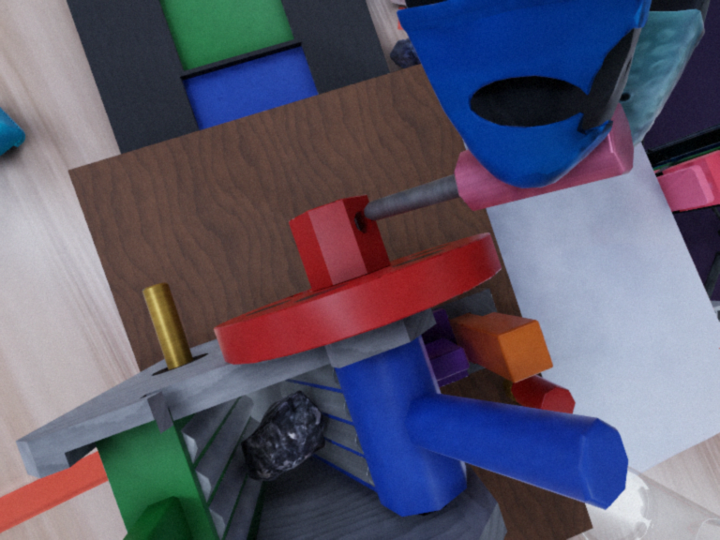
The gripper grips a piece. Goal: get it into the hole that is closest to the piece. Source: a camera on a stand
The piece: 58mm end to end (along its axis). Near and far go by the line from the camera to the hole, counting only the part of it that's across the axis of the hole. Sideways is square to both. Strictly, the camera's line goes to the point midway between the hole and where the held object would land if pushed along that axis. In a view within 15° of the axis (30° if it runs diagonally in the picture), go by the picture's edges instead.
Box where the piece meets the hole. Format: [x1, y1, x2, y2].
[330, 150, 460, 280]
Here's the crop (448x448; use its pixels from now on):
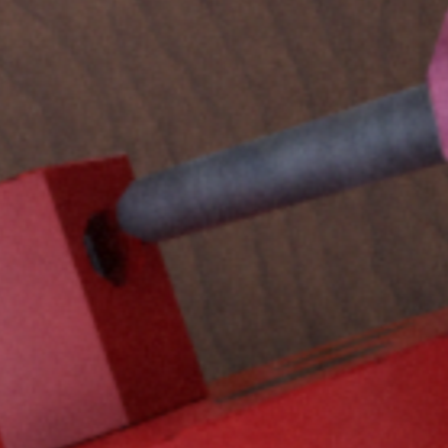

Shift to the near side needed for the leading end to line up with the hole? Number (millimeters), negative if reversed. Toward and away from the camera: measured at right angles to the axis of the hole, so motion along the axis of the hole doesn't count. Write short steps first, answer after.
Leading end at [129, 215], hole at [114, 247]
Gap along the axis ≈ 0.9 mm
Pushed straight in, it lands at [122, 219]
Its miss has a component of 18.2 px to the far side
Scale that way ≈ 9.34 px/mm
Offset = 18.2 / 9.34 = 1.9 mm
So: 1.9

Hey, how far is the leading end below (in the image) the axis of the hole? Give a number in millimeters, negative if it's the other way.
-1.7

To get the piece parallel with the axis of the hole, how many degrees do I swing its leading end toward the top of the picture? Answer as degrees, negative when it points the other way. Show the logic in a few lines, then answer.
Leading end at [129, 215]
20 mm back along its center line: [345, 150]
If it were straight, that would be at [333, 121]
The difference has a component of 31.2 px toward the bottom of the picture
At about 15.5 px/mm, that's 31.2 / 15.5 = 2.0 mm
Its back end leans asin(2.0 / 20) = 6° that way, so its leading end points toward the top of the picture
So: -6
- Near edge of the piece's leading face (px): [110, 224]
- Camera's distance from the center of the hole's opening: 10.9 cm
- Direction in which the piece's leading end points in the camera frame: [-0.69, 0.11, 0.72]
